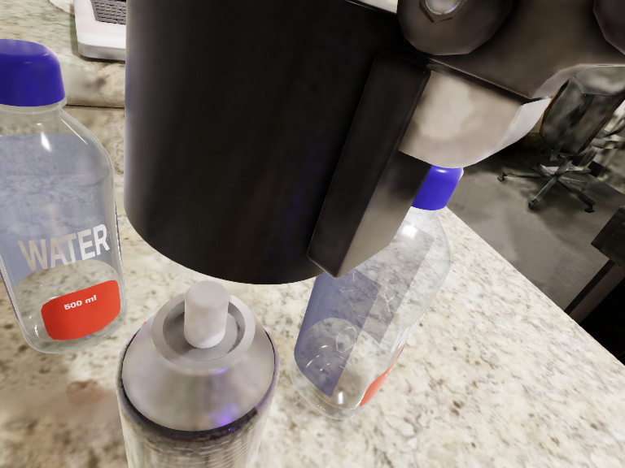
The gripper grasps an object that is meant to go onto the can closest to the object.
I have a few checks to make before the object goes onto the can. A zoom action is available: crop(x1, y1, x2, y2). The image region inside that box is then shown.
crop(50, 10, 420, 380)
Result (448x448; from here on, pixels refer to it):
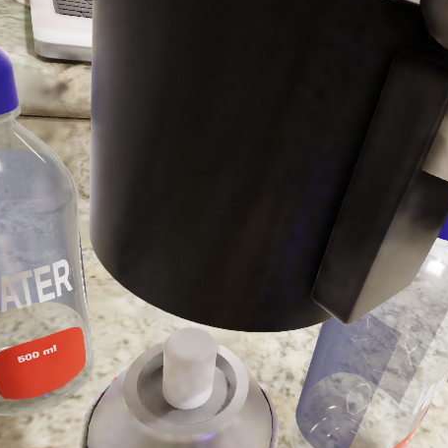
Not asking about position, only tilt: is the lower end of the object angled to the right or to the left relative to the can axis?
Left
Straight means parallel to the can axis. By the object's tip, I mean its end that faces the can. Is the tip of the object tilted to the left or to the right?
The tip is tilted to the left.
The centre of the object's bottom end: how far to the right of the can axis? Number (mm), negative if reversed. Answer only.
7.2
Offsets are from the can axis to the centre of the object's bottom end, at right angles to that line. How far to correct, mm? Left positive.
7.2 mm
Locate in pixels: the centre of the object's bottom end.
[237, 237]
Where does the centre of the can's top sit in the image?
[191, 342]
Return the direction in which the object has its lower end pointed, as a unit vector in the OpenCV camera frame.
[-0.29, 0.77, 0.57]
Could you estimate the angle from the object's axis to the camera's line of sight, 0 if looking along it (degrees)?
57°
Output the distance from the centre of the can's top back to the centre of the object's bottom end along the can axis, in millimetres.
31.1 mm
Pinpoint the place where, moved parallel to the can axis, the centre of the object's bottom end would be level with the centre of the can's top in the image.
[222, 347]
